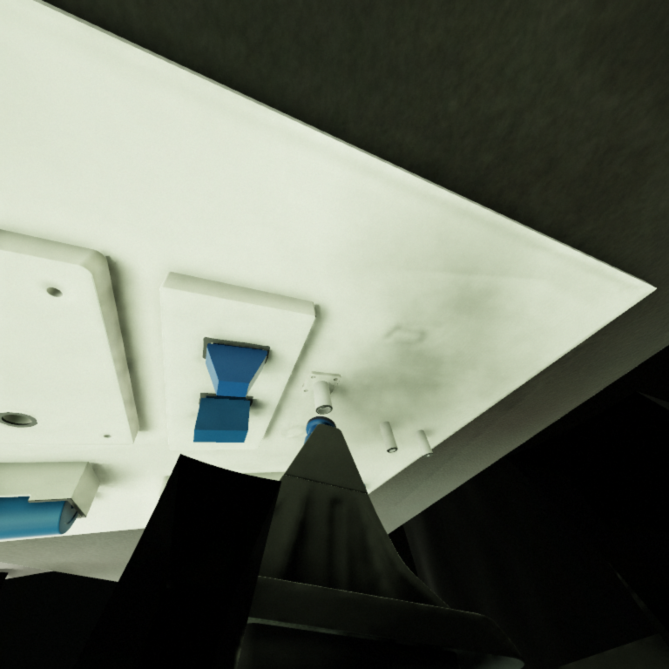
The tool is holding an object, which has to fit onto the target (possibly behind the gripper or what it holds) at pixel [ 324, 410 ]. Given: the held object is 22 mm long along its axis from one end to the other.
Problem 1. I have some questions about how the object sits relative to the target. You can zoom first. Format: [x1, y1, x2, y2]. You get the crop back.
[260, 380, 360, 480]
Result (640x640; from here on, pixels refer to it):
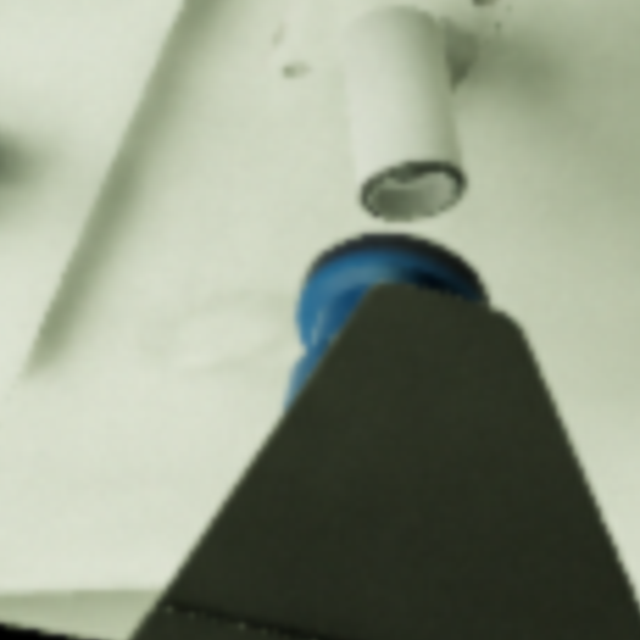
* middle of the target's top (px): (413, 195)
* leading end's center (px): (396, 298)
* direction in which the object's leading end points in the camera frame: [0.08, -0.46, 0.88]
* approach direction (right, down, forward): [-0.16, -0.71, 0.69]
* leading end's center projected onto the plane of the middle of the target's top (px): (385, 217)
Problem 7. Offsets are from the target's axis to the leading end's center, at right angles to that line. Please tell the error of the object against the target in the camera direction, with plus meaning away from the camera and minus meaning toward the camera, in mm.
+2.6 mm
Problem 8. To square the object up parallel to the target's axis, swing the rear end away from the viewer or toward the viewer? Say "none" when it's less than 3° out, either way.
away
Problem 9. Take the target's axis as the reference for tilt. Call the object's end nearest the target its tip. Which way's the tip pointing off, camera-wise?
Away from the camera.
